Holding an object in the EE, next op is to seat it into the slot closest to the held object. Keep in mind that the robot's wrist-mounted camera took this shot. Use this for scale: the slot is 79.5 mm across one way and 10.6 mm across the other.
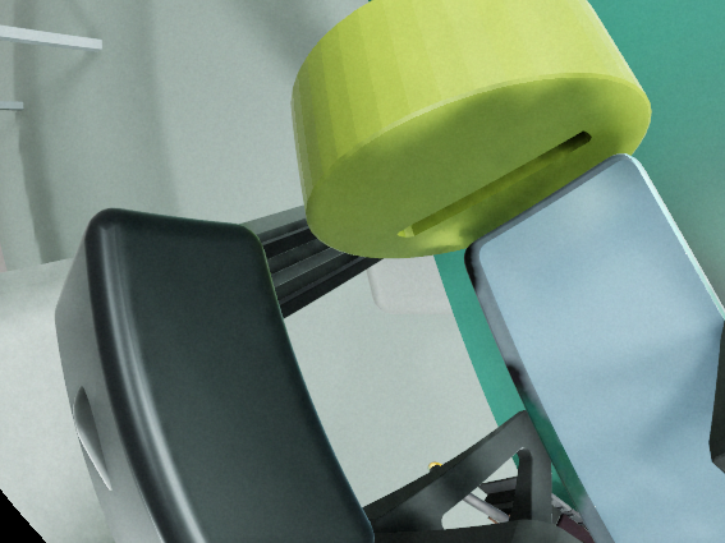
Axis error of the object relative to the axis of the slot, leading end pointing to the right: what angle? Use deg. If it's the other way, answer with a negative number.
-1
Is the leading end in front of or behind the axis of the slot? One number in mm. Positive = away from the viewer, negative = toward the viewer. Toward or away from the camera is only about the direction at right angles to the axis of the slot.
10.0
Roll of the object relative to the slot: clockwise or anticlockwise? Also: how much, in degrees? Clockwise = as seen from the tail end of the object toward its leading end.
8° anticlockwise
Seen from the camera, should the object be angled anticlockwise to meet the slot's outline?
No
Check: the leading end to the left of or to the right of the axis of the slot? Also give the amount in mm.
14.7 mm right
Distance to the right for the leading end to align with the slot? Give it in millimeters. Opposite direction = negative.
-14.7
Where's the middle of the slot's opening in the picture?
(489, 190)
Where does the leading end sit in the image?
(539, 203)
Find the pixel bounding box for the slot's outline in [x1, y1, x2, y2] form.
[397, 132, 590, 237]
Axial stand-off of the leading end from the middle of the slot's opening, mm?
7.7 mm
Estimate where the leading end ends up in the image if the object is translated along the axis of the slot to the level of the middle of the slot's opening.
(531, 184)
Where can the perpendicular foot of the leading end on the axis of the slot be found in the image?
(496, 210)
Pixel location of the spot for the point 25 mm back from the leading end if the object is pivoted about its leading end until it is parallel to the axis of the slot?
(567, 265)
